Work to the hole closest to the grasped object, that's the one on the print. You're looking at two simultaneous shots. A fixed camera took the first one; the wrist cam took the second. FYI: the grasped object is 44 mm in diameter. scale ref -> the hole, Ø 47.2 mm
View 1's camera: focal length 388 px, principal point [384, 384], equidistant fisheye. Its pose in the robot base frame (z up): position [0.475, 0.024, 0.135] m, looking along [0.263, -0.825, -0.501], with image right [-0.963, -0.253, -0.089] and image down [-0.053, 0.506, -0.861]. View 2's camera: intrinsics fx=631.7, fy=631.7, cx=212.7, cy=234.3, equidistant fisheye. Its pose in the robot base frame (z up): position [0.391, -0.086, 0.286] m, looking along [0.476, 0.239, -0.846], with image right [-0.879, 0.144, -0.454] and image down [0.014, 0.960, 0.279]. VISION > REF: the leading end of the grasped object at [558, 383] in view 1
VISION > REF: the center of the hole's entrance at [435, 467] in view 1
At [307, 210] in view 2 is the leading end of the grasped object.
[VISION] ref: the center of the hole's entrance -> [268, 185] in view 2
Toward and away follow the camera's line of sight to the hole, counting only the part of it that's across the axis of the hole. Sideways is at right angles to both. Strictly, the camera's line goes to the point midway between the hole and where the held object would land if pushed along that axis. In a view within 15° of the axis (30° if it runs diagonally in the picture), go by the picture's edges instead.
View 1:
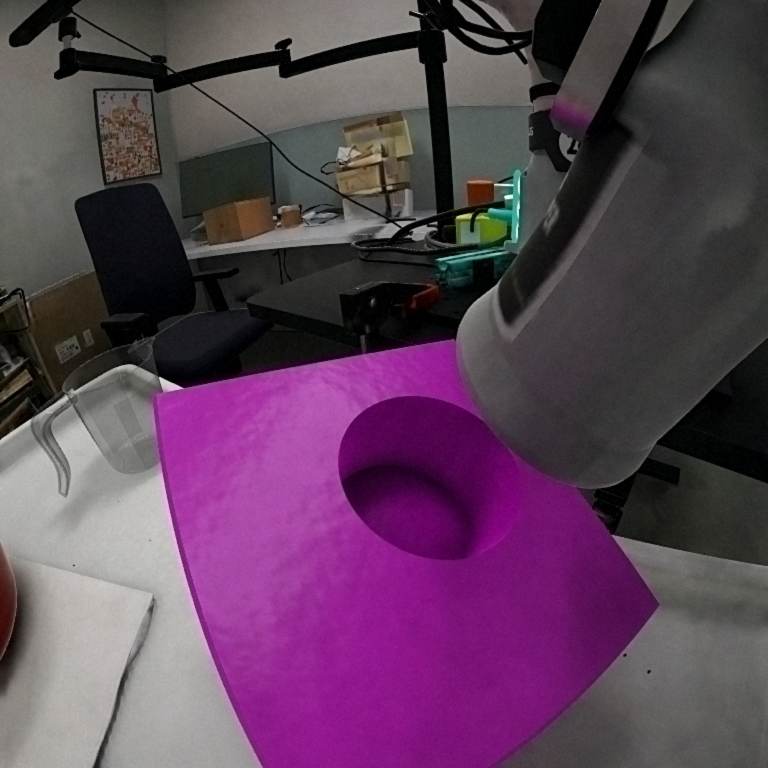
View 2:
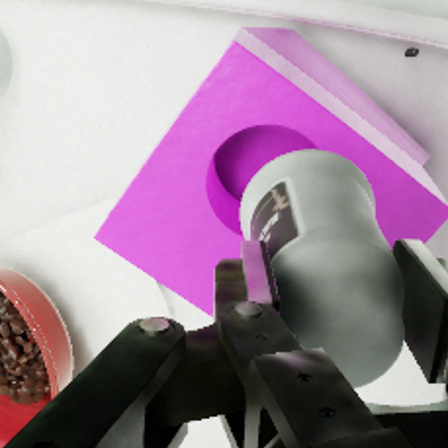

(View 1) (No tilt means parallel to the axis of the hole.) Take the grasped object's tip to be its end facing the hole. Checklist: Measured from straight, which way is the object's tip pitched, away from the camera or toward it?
The tip is pitched 5° away from the camera.
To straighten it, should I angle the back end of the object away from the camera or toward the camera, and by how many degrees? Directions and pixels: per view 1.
Away from the camera, 5 degrees
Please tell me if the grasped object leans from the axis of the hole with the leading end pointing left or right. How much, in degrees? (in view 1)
6 deg left
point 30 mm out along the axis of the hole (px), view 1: [485, 380]
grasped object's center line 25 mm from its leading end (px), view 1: [641, 287]
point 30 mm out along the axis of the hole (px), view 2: [267, 214]
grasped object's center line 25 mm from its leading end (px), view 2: [319, 251]
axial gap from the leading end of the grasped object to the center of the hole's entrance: 34.7 mm
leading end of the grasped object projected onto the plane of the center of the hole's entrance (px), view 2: [302, 176]
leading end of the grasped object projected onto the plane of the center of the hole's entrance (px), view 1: [485, 480]
